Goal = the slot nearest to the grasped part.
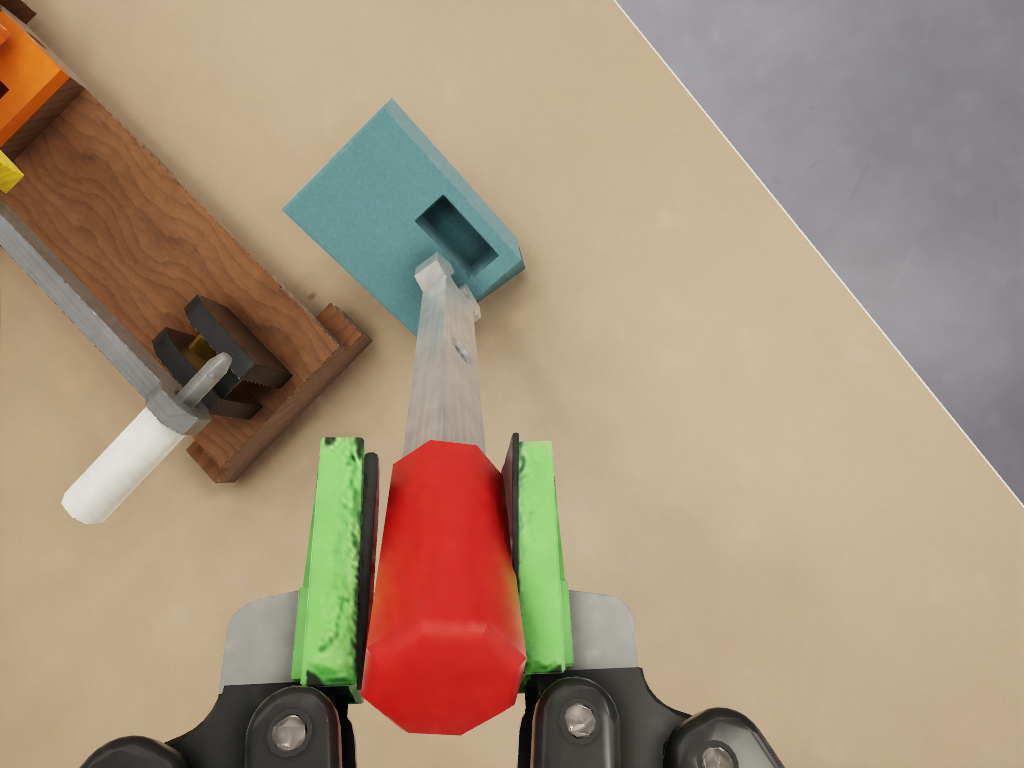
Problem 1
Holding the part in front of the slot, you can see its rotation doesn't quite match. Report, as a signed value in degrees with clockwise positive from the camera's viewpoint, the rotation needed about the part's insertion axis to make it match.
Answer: -6 degrees
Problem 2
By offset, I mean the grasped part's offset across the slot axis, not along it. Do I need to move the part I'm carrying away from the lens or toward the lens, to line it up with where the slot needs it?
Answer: I need to move it toward the lens.
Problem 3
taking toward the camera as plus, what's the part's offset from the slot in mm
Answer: -15.9 mm
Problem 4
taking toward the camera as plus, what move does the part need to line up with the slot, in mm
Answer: +15.9 mm
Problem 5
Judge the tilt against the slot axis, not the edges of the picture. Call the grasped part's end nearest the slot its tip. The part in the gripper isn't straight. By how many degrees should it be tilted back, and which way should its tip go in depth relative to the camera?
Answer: 4°, tip toward the camera
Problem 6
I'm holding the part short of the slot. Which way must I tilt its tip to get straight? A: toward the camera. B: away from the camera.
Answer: A
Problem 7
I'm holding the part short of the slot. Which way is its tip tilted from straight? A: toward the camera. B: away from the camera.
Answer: B
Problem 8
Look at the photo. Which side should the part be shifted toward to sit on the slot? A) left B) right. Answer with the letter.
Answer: B
